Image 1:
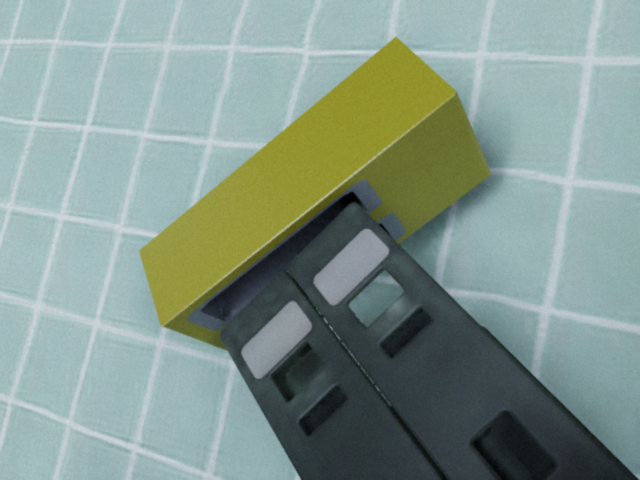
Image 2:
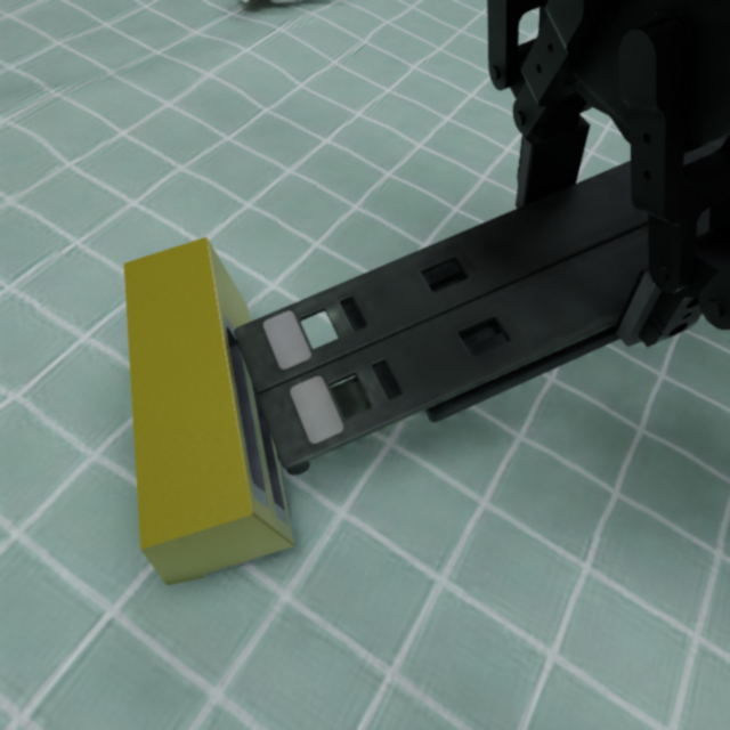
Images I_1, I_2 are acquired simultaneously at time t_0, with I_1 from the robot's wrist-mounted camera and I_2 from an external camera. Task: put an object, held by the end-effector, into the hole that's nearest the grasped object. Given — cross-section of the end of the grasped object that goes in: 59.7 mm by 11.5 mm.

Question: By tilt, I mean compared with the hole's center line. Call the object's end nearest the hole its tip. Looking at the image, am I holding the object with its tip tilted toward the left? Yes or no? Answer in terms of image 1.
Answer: Yes
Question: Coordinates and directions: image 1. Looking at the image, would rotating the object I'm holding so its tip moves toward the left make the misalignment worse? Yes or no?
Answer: Yes
